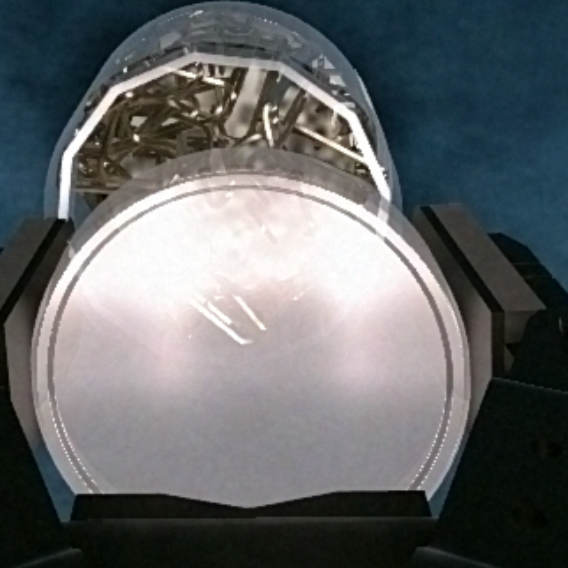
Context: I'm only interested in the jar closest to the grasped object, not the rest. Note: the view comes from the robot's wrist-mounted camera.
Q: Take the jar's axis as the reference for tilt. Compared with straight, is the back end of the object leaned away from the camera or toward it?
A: Toward the camera
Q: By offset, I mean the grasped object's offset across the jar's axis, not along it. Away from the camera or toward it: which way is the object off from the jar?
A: away
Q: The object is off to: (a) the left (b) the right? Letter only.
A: b
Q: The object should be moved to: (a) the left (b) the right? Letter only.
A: a
